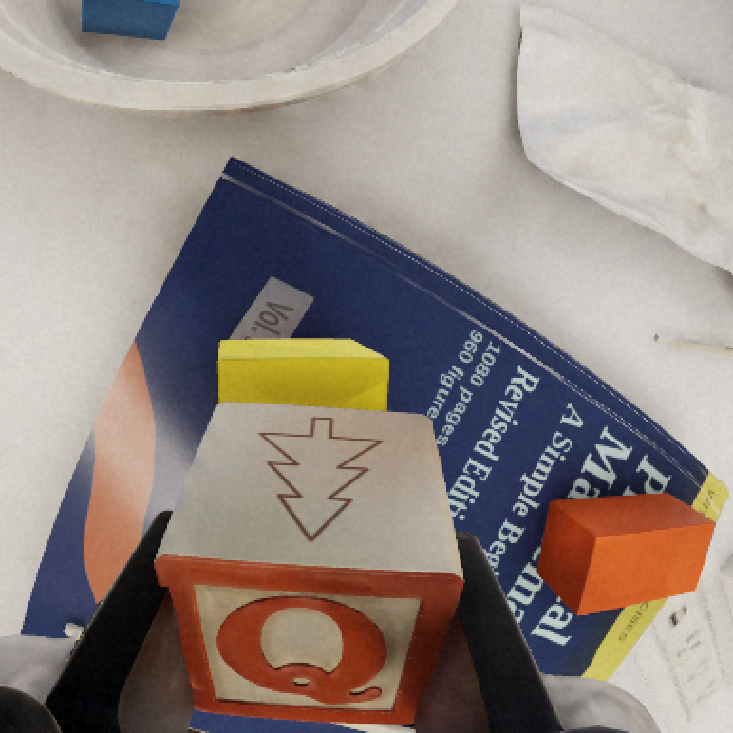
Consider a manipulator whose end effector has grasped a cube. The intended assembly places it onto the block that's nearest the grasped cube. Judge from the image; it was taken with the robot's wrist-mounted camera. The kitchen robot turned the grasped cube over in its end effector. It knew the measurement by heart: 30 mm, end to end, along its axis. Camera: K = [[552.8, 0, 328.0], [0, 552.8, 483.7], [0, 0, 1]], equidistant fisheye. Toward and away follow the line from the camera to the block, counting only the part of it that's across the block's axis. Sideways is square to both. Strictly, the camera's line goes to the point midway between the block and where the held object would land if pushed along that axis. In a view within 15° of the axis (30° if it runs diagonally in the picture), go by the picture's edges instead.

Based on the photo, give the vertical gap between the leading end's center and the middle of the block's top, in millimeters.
15.8
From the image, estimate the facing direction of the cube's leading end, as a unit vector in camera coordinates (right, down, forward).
[0.04, -0.60, 0.80]
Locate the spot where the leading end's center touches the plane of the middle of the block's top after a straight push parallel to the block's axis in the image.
(304,458)
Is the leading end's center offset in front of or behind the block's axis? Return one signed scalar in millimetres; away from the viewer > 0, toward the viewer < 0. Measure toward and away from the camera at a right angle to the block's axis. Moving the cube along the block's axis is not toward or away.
2.2
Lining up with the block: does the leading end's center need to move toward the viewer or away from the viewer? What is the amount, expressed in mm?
2.2 mm toward
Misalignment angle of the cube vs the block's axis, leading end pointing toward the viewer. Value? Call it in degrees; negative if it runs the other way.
10
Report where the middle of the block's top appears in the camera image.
(304,444)
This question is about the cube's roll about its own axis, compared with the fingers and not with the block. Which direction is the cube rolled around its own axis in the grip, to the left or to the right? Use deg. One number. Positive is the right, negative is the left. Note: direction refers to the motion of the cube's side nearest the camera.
-1
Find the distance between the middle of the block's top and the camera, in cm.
9.7 cm
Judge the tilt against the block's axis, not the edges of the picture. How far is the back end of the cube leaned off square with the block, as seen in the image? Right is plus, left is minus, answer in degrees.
-18°
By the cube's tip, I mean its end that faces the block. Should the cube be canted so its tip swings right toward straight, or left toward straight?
Left
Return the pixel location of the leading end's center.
(319,491)
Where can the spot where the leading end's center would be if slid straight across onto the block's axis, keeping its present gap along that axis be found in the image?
(320,475)
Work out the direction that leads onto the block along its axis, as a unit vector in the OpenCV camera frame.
[-0.19, -0.36, 0.92]
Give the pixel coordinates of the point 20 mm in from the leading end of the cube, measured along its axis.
(311,591)
